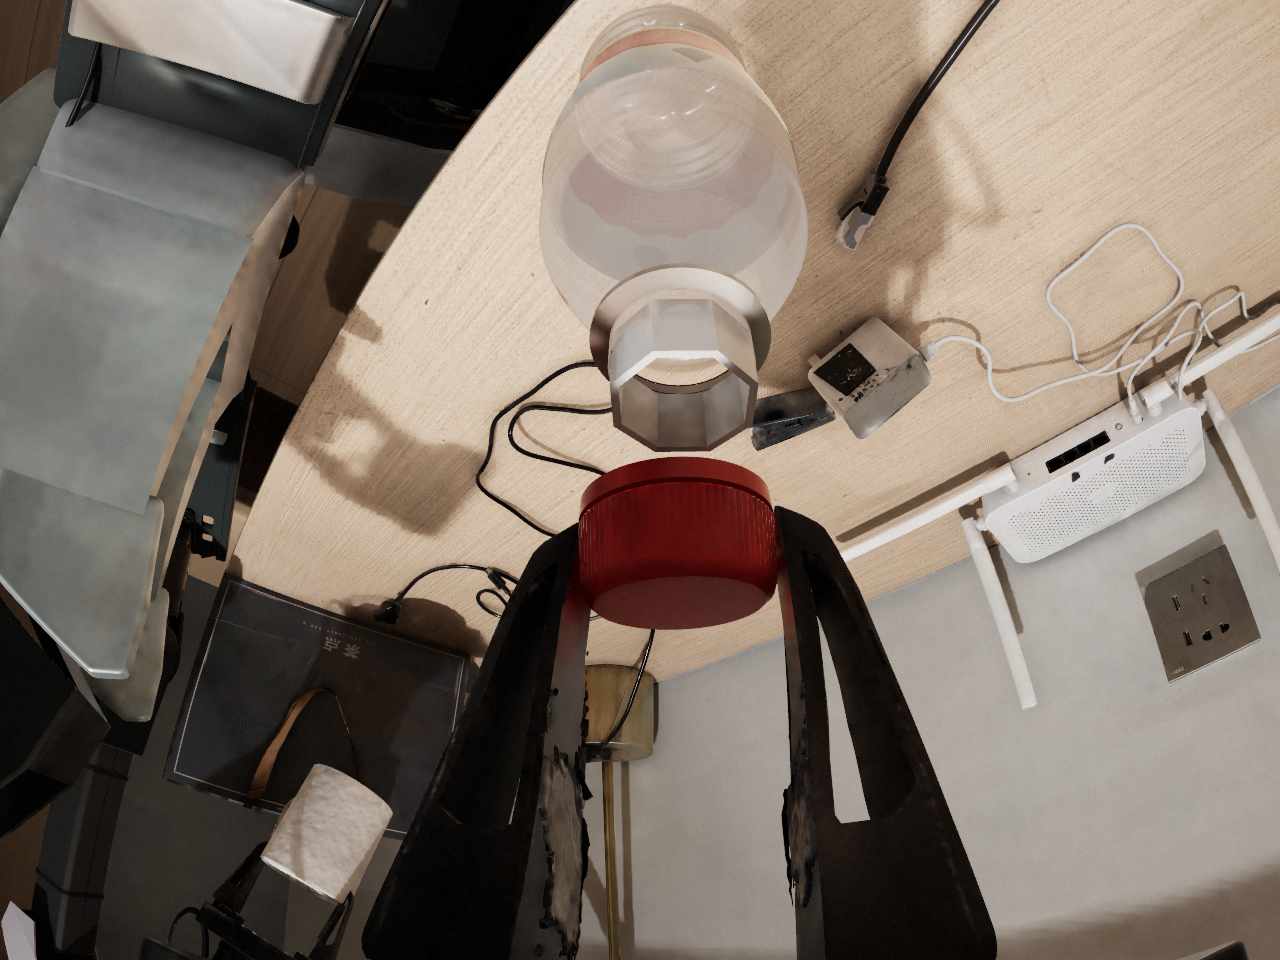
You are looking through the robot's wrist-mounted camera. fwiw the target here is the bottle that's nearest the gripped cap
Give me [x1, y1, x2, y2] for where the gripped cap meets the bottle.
[430, 330, 810, 710]
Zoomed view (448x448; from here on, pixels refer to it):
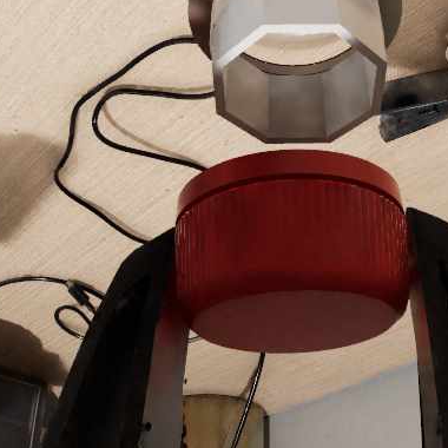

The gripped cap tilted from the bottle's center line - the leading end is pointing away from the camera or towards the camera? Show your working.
If it were straight, the gripped cap would be seen about 55° from end-on
It's seen about 63° from end-on
Its tail end leans 63 - 55 = 8° away from the camera, so its leading end points towards the camera
Answer: towards

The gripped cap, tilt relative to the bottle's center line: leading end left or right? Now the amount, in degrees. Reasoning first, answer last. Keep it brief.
Leading end at [289, 207]
10 mm back along its center line: [292, 275]
If it were straight, that would be at [291, 270]
The difference has a component of 1.1 px right
At about 7.67 px/mm, that's 1.1 / 7.67 = 0.1 mm
Its tail end leans asin(0.1 / 10) = 1° that way, so its leading end points left
Answer: 1° left

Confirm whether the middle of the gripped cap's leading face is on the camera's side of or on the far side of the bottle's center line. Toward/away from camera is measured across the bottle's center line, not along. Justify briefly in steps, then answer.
Leading end at [289, 207], bottle at [299, 89]
Gap along the axis ≈ 14.0 mm
Pushed straight on, it lands at [286, 129]
Its miss has a component of 39.5 px away from the camera
Scale that way ≈ 4.65 px/mm
Offset = 39.5 / 4.65 = 8.5 mm
Answer: far side

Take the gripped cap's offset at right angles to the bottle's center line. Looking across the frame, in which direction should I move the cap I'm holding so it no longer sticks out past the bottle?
To the right.
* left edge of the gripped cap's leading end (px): [178, 212]
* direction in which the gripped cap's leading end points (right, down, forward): [-0.02, -0.87, 0.49]
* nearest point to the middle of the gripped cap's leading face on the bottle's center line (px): [303, 168]
